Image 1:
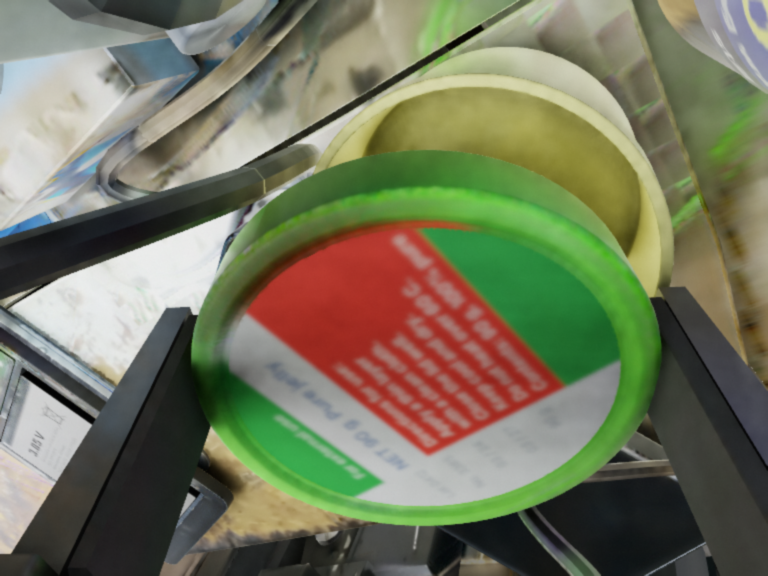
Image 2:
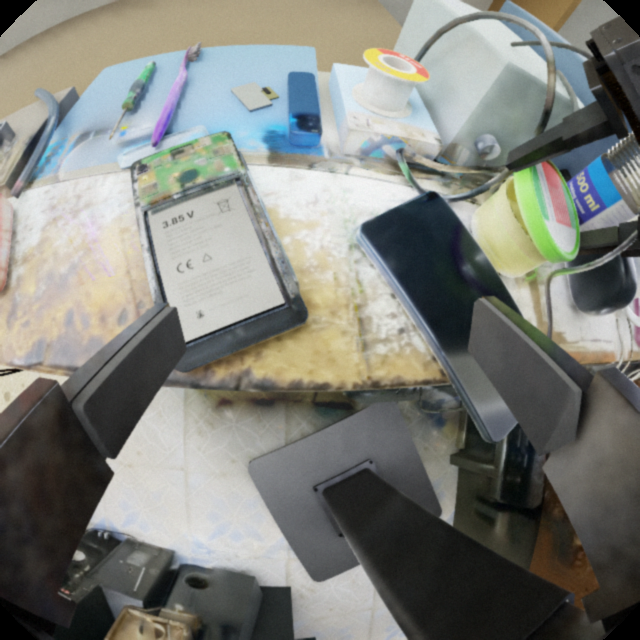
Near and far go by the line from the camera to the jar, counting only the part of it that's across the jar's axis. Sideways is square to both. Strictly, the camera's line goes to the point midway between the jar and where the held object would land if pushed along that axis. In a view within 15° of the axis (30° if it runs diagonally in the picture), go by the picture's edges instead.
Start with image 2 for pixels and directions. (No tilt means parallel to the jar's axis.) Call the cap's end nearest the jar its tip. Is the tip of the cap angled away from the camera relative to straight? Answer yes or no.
no
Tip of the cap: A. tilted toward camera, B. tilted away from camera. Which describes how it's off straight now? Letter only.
A
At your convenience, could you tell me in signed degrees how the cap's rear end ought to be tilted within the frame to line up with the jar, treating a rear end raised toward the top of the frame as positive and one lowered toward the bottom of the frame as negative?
+15.8°
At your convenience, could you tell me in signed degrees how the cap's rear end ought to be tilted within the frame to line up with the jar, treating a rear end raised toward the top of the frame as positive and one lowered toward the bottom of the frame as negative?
+15.8°
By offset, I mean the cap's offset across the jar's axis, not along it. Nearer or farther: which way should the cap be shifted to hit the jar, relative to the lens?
Farther
